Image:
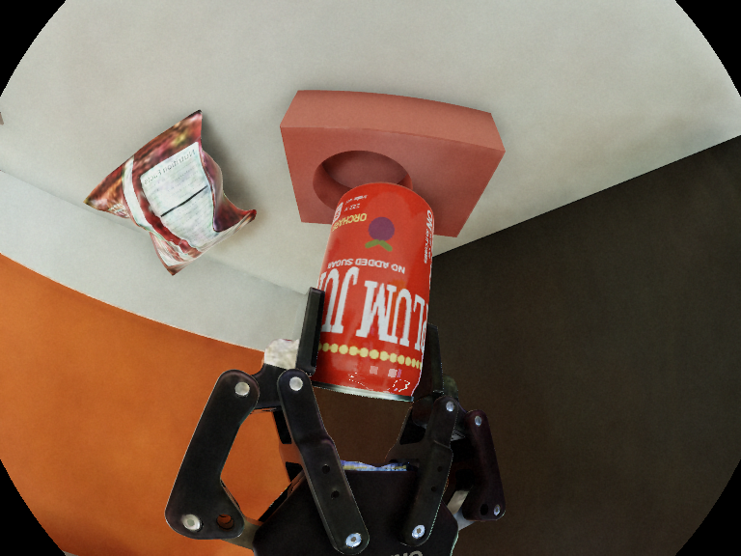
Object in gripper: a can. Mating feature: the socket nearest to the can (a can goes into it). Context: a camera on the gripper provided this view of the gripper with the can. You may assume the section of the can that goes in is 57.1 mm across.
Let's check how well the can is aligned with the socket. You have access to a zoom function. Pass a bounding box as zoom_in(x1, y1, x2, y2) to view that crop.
zoom_in(130, 80, 550, 500)
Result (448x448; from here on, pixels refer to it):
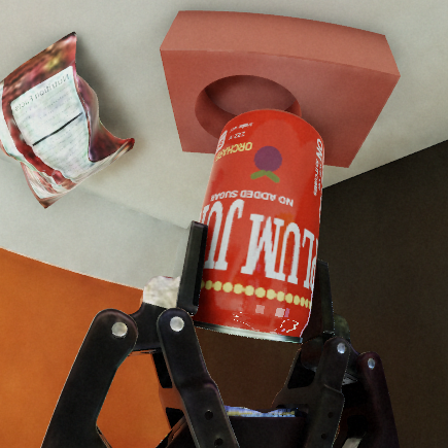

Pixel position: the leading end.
(273, 137)

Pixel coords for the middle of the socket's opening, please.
(247, 115)

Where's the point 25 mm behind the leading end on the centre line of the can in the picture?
(267, 175)

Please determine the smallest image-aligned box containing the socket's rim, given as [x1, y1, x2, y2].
[194, 75, 300, 146]

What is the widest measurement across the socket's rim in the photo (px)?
107 px

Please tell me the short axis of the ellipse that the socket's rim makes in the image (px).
71 px

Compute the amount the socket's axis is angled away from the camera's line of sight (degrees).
48.0°

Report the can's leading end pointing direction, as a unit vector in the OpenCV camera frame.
[0.15, -0.91, 0.39]

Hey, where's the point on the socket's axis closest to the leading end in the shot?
(246, 125)

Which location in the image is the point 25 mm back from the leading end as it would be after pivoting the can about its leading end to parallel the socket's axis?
(271, 175)

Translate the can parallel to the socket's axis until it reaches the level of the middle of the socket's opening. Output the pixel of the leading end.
(273, 127)

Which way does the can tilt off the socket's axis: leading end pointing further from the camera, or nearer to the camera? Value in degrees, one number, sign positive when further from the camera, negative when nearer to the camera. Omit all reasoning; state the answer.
-1.4

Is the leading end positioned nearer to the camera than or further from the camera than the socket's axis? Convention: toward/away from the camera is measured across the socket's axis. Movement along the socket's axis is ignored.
Further

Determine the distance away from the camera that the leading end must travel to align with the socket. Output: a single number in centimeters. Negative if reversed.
-0.86

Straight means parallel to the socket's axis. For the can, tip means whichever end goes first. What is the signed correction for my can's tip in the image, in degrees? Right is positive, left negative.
-4.6°
